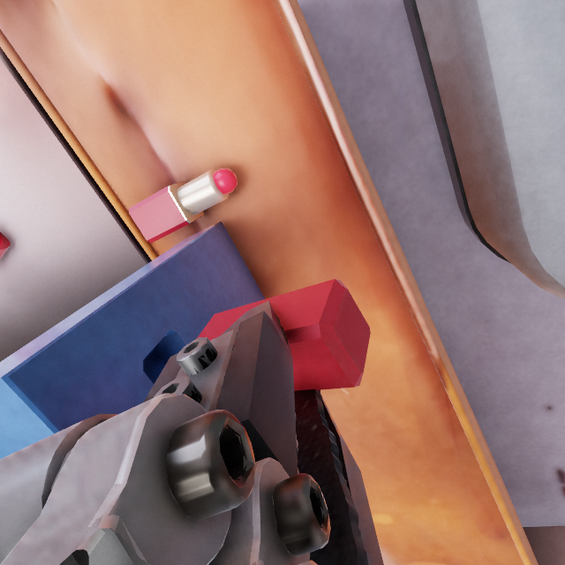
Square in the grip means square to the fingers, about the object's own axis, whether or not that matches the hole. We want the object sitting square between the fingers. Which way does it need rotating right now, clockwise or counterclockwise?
It needs rotating clockwise, by 7°.
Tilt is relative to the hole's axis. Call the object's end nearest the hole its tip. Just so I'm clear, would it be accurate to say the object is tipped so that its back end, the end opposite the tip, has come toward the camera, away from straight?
Yes
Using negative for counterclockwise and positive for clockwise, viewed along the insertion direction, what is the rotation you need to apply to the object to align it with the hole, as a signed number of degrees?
+7°
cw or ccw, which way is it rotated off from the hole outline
ccw
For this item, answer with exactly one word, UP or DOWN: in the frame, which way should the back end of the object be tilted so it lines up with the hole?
UP
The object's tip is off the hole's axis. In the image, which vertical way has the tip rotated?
Up
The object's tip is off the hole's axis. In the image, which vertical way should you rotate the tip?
Down
